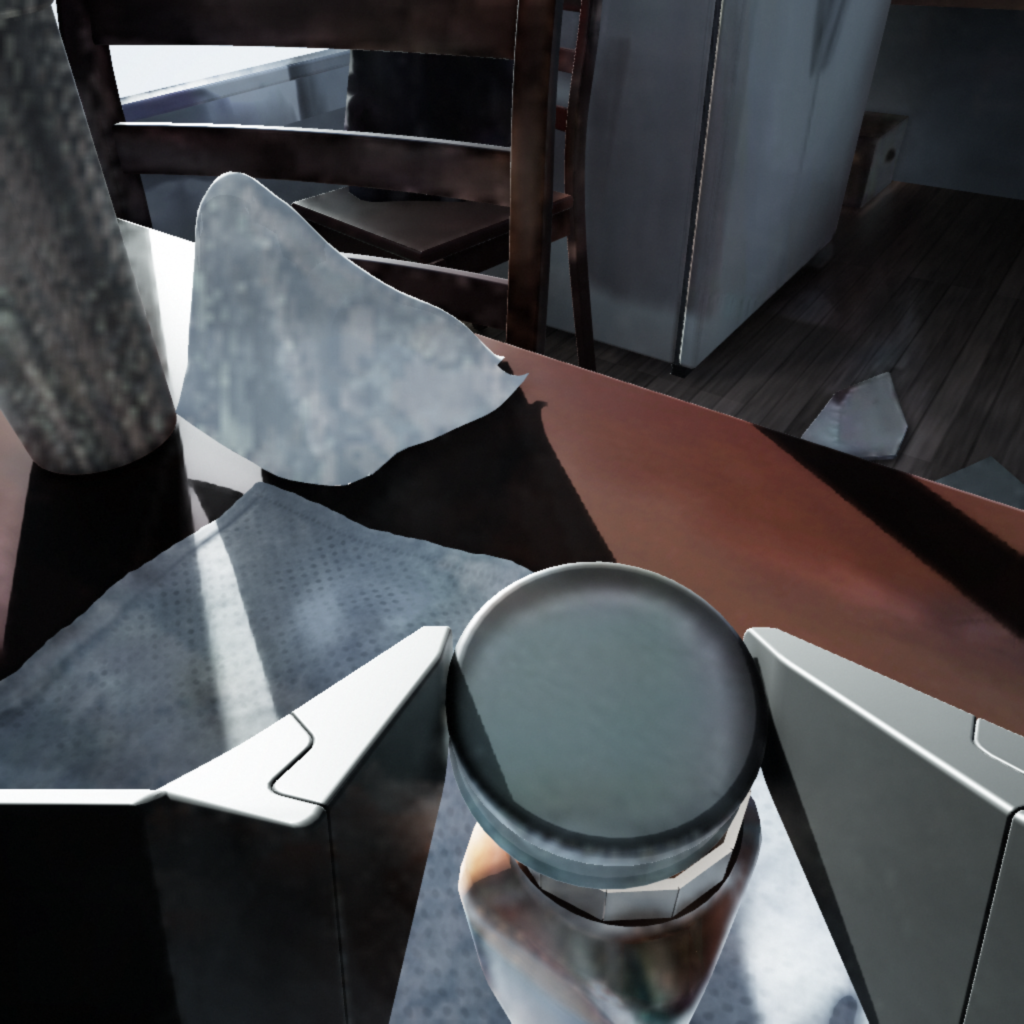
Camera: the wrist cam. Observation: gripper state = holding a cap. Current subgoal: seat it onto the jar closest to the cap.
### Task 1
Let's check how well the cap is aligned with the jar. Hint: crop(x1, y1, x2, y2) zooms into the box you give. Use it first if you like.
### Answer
crop(360, 434, 950, 1024)
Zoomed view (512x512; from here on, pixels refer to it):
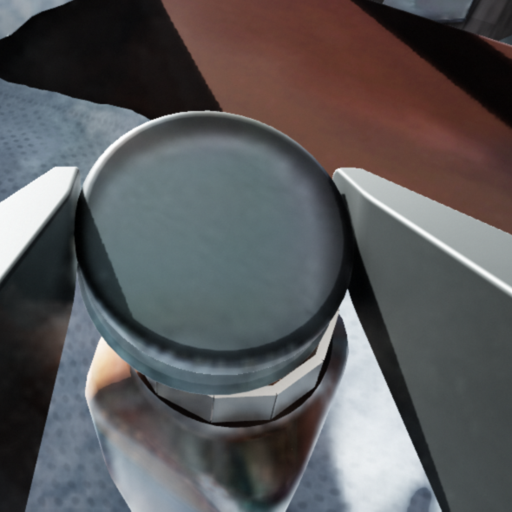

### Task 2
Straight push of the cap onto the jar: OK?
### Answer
Not yet. Swing the cap's top 3° left and 8° farther from the camera, pivoting on its lower end. Move the cap 4 mm right and 1 mm closer to the camera. Then slide it straight on.

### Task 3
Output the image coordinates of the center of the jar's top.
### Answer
[228, 288]

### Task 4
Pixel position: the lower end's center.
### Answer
[205, 256]

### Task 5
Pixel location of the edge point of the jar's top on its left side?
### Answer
[123, 273]

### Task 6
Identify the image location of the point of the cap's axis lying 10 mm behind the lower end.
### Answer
[211, 228]

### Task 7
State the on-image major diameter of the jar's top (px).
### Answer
219

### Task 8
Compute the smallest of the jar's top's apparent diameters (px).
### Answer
190

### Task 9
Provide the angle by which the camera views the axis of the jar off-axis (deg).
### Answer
31

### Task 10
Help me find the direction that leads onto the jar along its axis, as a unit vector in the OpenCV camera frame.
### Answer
[0.03, 0.76, 0.65]

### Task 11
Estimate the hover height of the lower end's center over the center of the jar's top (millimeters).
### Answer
7

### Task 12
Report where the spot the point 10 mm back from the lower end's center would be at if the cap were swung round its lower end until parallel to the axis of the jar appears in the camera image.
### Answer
[208, 219]
